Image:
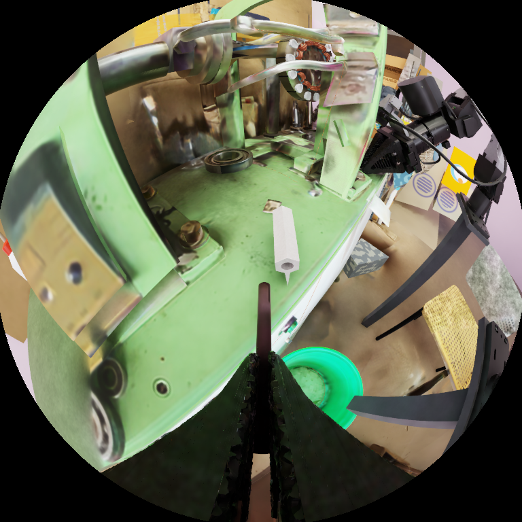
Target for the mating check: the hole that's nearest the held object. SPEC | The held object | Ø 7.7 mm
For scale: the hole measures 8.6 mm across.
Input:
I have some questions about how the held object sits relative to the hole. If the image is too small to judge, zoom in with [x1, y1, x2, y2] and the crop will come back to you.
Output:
[200, 240, 300, 340]
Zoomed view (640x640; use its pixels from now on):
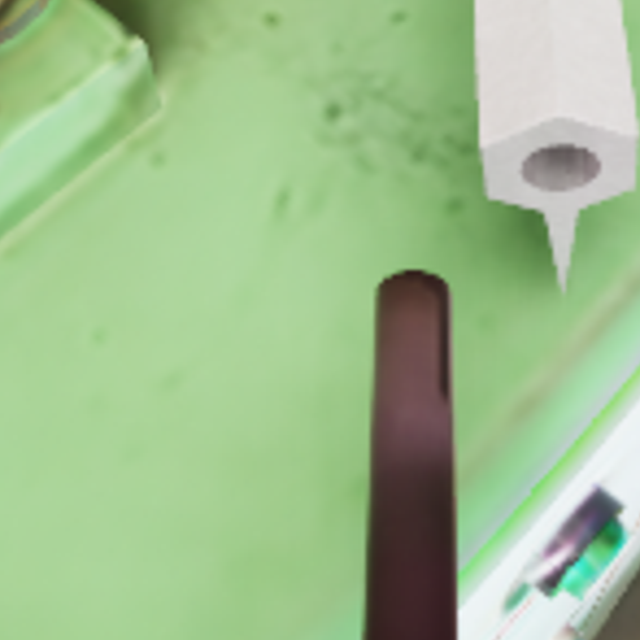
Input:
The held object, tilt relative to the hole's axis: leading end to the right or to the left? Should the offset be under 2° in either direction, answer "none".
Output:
none
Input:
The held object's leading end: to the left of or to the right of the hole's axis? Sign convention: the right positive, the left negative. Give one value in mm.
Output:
-15.4
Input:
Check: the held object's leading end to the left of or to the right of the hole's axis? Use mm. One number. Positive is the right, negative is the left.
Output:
-15.4
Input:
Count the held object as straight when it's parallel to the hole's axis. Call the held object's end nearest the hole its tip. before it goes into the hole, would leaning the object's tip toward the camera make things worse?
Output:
no
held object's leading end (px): (413, 295)
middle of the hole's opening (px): (560, 168)
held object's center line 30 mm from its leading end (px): (410, 560)
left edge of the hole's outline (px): (519, 170)
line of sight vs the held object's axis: 47°
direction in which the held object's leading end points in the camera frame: [0.02, -0.64, 0.77]
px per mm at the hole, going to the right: 9.5
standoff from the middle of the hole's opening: 14.2 mm
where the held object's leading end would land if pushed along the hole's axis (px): (414, 178)
